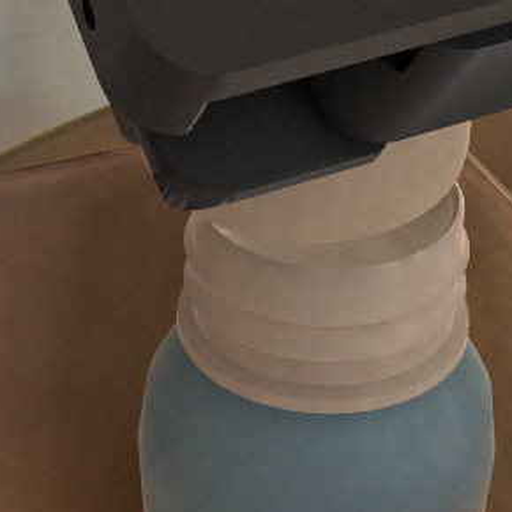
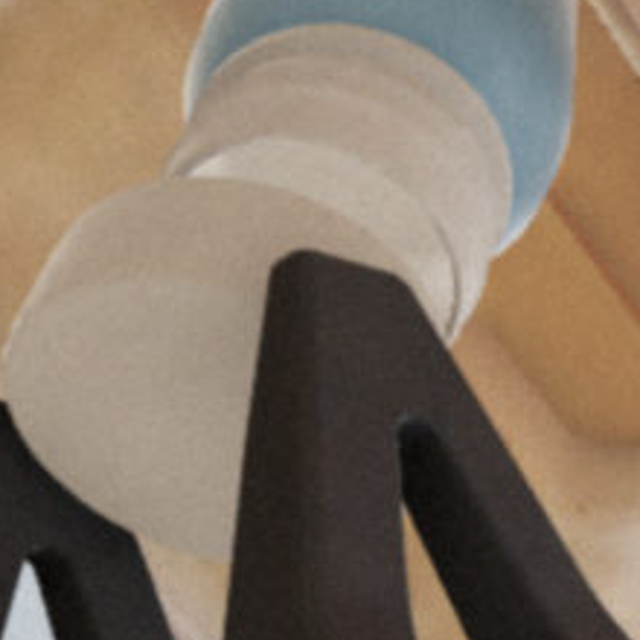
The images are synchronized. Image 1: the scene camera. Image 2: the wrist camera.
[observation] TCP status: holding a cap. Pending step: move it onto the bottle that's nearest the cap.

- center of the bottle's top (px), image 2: (301, 277)
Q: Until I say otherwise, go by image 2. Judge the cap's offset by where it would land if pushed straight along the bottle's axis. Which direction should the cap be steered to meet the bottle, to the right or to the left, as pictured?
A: It should be steered to the right.
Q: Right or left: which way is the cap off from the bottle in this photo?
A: It's off to the left.
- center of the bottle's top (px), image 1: (329, 193)
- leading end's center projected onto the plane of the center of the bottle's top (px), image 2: (269, 284)
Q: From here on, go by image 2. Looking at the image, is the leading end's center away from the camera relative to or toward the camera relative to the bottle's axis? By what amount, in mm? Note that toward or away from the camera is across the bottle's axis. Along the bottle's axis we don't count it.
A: away, 2.6 mm
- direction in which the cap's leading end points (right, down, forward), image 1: [-0.08, 0.71, 0.70]
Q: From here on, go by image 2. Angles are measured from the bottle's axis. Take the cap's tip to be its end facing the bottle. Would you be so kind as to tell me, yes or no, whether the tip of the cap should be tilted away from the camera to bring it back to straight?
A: Yes
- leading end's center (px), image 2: (244, 336)
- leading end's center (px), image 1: (303, 135)
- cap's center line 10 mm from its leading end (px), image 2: (216, 410)
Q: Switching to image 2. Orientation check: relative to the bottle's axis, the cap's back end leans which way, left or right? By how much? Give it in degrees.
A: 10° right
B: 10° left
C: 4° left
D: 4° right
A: D
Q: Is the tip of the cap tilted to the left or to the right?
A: The tip is tilted to the left.
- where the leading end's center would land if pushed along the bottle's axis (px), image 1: (301, 196)
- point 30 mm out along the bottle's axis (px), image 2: (210, 475)
